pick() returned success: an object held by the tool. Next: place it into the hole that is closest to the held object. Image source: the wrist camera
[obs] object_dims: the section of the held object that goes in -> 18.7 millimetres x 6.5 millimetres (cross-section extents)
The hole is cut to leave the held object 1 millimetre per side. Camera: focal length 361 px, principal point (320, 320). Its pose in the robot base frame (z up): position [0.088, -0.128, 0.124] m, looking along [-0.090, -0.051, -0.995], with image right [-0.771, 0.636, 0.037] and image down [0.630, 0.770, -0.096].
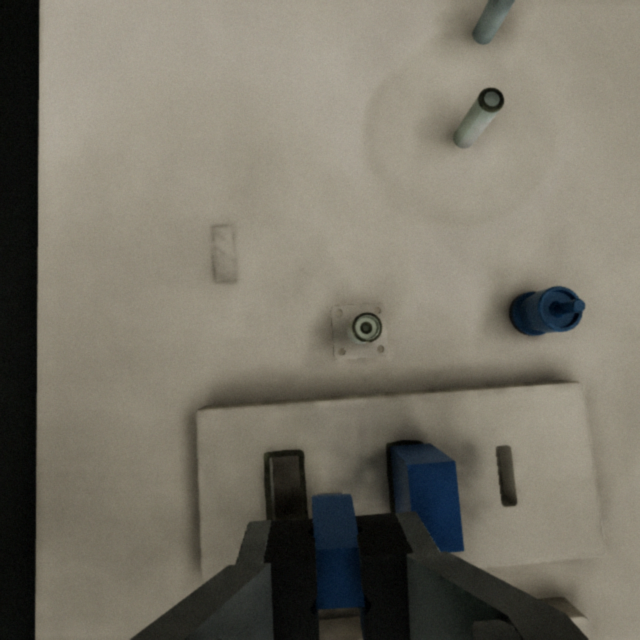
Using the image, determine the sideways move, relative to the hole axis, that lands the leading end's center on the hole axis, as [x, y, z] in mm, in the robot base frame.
[5.6, -12.7, 0.0]
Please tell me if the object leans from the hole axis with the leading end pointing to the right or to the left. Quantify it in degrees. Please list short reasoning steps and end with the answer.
Leading end at (331, 532)
20 mm back along its center line: (336, 563)
If it were straight, that would be at (338, 580)
The difference has a component of 1.2 px to the left
At about 4.9 px/mm, that's 1.2 / 4.9 = 0.2 mm
Its rear end leans asin(0.2 / 20) = 1° that way, so its leading end points to the right
Final answer: 1° right
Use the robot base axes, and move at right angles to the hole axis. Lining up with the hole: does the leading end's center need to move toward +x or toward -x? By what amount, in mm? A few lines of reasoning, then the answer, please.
Move to the right ≈ -12.3 mm, along [-0.78, 0.63, 0.00]
Move away from the viewer ≈ -6.3 mm, along [0.63, 0.78, 0.00]
x: -12.3 × -0.78 + -6.3 × 0.63 = 5.6 mm
Final answer: 5.6 mm +x
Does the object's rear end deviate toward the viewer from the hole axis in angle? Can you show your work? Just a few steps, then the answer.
Leading end at (331, 532)
20 mm back along its center line: (336, 563)
If it were straight, that would be at (338, 580)
The difference has a component of 16.1 px toward the viewer
At about 5.21 px/mm, that's 16.1 / 5.21 = 3.1 mm
Its rear end leans asin(3.1 / 20) = 9° that way, so its leading end points away from the viewer
Final answer: yes
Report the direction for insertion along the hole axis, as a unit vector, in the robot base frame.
[0.00, 0.00, -1.00]
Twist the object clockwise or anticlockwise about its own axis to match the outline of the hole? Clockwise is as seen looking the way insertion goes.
anticlockwise
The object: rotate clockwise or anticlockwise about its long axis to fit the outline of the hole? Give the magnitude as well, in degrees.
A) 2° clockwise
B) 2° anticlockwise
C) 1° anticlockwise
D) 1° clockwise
B
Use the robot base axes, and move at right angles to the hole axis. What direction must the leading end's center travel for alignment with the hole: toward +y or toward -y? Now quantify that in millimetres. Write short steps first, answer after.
Move to the right ≈ -12.3 mm, along [-0.78, 0.63, 0.00]
Move away from the viewer ≈ -6.3 mm, along [0.63, 0.78, 0.00]
y: -12.3 × 0.63 + -6.3 × 0.78 = -12.7 mm
Final answer: 12.7 mm -y
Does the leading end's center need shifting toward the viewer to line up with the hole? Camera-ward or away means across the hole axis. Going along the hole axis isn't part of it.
yes
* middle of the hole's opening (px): (285, 493)
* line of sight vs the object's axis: 16°
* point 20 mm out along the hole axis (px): (280, 526)
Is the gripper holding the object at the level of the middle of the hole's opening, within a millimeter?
no
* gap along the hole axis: 9.8 mm
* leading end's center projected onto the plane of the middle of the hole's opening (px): (329, 515)
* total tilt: 9°
